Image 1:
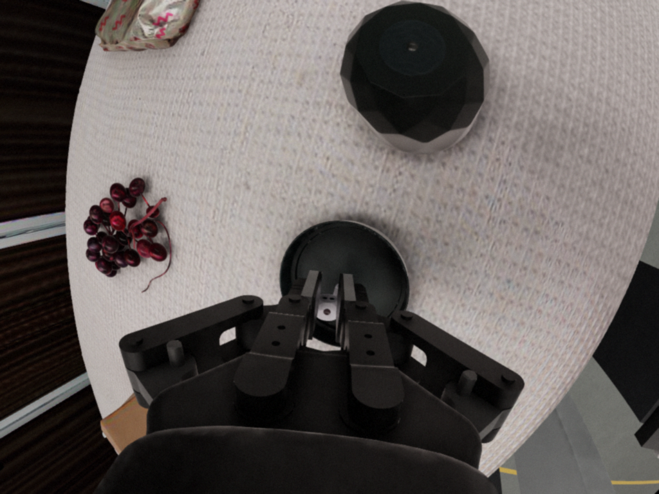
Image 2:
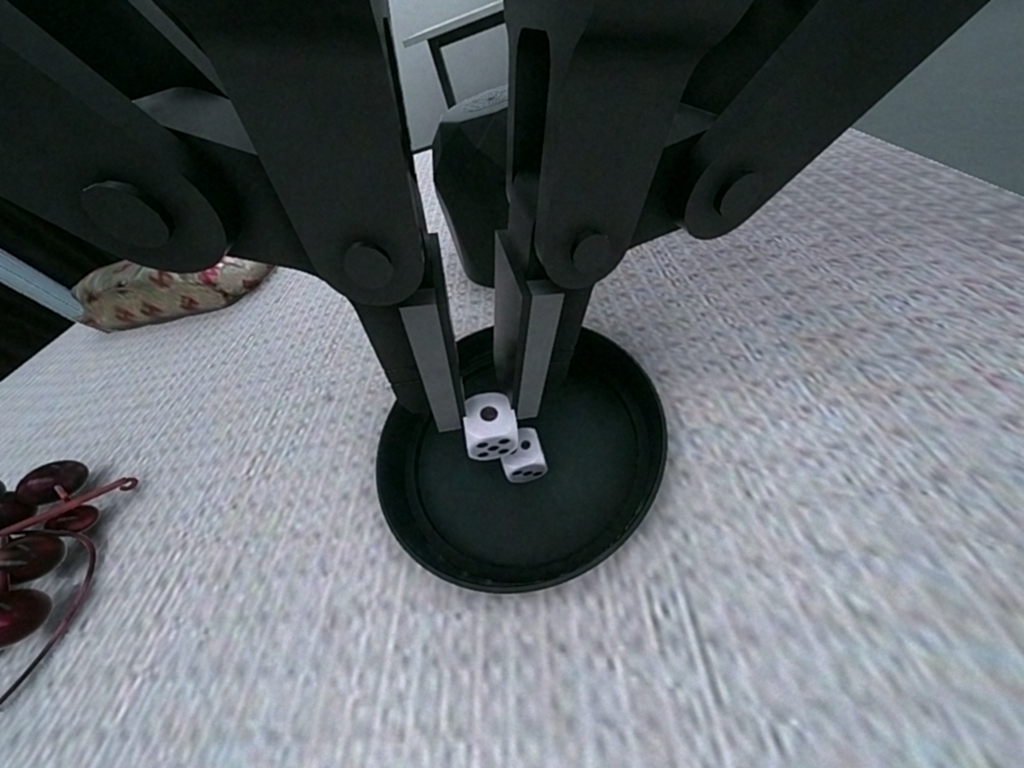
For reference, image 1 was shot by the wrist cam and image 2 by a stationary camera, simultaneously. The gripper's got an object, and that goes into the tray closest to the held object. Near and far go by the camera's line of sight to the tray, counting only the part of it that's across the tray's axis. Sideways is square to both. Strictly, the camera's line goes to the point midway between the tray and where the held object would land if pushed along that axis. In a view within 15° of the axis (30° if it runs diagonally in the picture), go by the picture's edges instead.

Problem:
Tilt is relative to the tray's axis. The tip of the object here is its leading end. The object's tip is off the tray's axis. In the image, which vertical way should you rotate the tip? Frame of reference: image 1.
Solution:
Down

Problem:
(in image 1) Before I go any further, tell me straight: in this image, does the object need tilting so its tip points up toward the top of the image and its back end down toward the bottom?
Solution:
No

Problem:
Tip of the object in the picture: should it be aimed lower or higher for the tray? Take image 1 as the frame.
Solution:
lower

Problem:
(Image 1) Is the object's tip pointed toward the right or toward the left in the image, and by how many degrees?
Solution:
Toward the left, 16°

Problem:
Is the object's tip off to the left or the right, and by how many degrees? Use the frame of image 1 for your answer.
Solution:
The left, 16°

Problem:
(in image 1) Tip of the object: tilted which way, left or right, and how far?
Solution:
16° to the left

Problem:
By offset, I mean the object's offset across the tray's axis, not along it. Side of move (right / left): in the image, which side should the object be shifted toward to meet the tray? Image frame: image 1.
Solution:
Right

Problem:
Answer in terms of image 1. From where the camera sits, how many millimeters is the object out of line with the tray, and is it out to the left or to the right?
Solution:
5.7 mm, to the left

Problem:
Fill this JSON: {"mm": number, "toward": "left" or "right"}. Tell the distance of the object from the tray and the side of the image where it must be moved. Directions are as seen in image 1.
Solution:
{"mm": 5.7, "toward": "right"}

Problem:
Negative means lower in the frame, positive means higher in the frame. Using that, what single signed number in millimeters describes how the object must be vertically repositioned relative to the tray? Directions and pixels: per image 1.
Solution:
+7.1 mm
